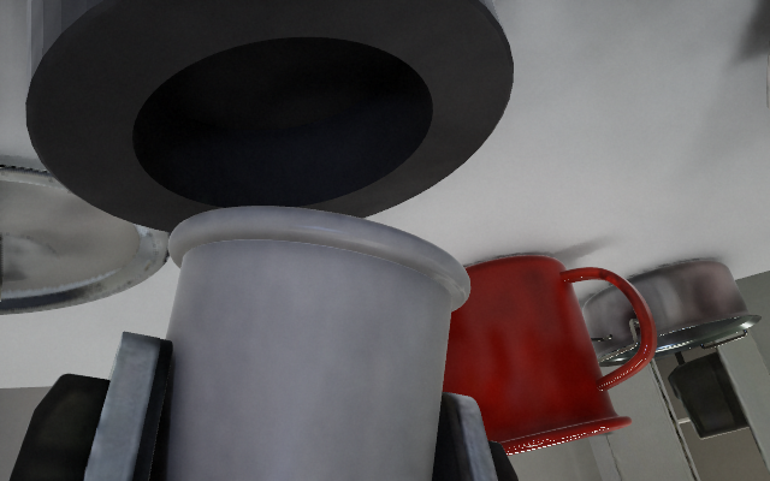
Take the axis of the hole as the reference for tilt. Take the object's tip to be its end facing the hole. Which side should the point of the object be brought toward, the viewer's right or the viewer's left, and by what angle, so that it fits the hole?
The viewer's left, 19°

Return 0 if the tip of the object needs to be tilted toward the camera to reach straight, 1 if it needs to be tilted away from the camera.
1

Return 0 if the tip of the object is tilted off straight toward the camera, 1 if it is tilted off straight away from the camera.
0

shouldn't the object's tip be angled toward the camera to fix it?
no

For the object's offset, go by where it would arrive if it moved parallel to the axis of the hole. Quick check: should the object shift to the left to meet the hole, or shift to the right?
It should shift to the left.

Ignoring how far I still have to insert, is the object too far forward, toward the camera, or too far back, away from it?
It's too far back.
